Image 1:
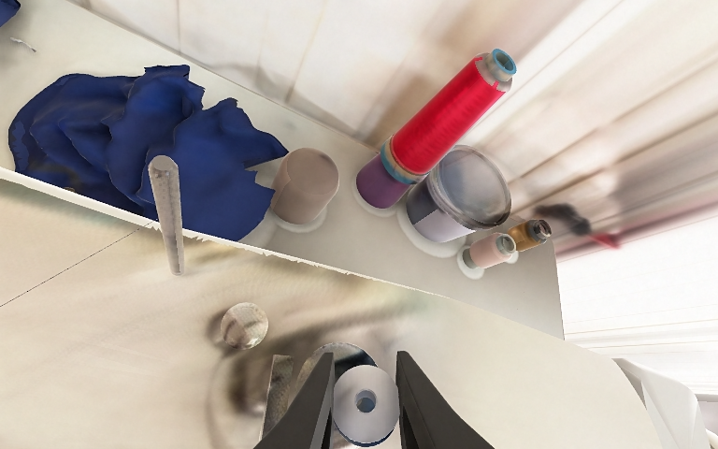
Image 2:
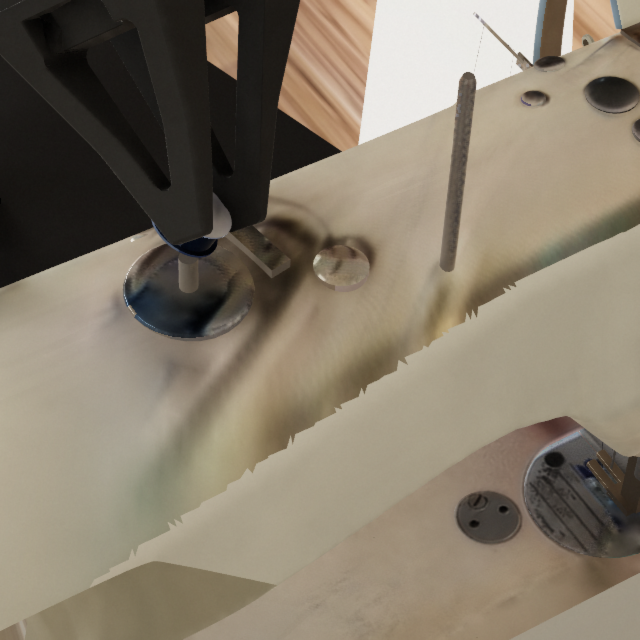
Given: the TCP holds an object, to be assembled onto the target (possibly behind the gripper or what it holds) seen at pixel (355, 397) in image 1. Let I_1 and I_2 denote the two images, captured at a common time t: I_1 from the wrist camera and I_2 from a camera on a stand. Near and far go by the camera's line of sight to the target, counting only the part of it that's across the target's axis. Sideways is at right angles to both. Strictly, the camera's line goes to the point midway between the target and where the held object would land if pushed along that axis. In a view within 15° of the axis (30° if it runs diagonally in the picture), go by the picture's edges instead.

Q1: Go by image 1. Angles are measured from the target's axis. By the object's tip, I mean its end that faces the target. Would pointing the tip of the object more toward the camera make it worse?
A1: No

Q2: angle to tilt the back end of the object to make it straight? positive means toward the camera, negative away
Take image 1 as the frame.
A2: -27.6°

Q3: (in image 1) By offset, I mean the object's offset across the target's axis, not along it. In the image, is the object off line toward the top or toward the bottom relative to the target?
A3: Toward the bottom

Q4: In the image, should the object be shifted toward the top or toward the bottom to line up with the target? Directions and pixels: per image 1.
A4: Toward the top
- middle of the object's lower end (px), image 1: [365, 407]
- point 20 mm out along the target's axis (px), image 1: [383, 401]
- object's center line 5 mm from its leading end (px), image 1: [365, 404]
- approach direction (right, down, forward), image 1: [-0.42, 0.37, 0.83]
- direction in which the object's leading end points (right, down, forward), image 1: [0.00, 0.66, 0.75]
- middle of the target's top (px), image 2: [188, 257]
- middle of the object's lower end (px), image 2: [183, 228]
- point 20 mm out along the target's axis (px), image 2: [187, 207]
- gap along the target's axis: 9.3 mm
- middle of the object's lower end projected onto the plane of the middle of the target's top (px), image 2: [184, 251]
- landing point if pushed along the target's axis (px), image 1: [353, 405]

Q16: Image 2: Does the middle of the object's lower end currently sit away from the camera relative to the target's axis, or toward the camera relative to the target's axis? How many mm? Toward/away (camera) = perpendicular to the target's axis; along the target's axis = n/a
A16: away, 2.2 mm

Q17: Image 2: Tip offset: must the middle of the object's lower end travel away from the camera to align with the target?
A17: no
